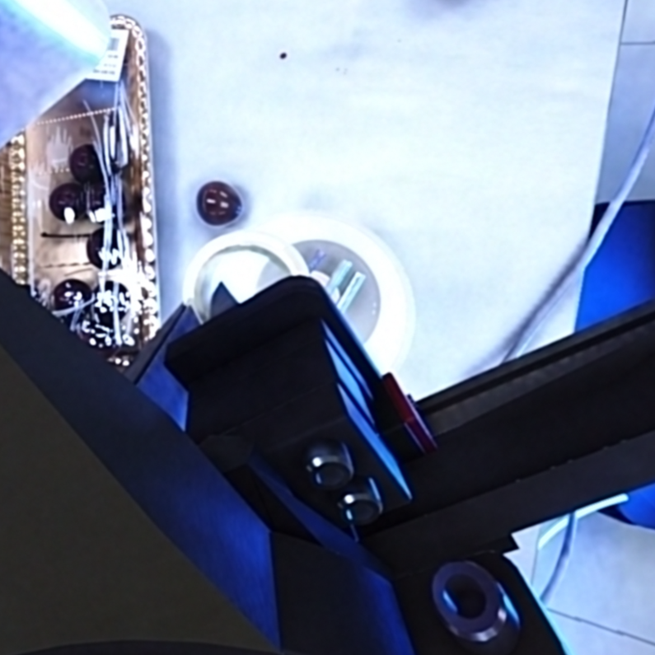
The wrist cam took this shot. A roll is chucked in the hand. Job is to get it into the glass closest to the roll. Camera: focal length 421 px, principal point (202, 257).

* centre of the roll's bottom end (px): (251, 287)
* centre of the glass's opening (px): (299, 310)
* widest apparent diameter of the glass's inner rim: 199 px
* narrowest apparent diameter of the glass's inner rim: 189 px
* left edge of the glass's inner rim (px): (207, 308)
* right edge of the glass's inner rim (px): (405, 313)
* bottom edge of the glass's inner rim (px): (300, 409)
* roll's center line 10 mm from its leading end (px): (247, 292)
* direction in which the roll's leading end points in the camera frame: [0.24, -0.12, 0.96]

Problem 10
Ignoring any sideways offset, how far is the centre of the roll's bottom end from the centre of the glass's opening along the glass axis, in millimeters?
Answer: Unclear from nearly end-on: about 13 to 31 mm. A look from the side would help.
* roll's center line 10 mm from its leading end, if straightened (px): (245, 287)
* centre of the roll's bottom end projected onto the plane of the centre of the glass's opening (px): (260, 286)

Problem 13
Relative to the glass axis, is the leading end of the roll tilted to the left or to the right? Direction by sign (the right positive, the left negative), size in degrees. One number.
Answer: -5

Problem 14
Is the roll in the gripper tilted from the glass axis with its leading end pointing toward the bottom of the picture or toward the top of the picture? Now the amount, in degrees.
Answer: 10 deg up

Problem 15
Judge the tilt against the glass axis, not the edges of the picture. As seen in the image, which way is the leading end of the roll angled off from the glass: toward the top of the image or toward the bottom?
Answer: top

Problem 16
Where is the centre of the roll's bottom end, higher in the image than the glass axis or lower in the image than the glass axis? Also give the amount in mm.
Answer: 9 mm higher

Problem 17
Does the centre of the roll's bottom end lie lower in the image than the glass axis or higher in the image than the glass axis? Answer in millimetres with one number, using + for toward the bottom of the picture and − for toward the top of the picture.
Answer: -9
